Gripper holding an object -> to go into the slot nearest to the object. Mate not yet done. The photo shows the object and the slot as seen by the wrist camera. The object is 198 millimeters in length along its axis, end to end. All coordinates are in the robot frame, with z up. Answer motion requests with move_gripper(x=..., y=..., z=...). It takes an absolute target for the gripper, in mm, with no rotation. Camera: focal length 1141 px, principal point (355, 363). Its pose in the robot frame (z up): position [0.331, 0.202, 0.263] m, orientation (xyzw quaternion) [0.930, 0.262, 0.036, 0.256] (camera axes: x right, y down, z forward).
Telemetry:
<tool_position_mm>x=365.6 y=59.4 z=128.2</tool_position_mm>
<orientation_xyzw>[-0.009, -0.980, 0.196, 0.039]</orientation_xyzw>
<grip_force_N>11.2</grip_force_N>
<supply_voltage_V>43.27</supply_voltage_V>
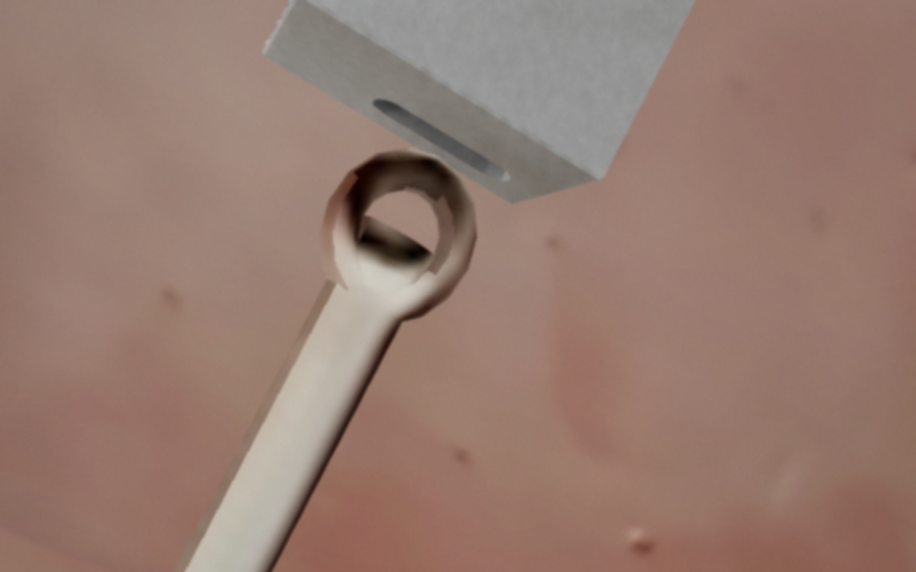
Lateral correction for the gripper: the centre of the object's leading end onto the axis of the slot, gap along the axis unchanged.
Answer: move_gripper(x=368.4, y=48.8, z=111.0)
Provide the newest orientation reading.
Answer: [-0.009, -0.980, 0.196, 0.039]
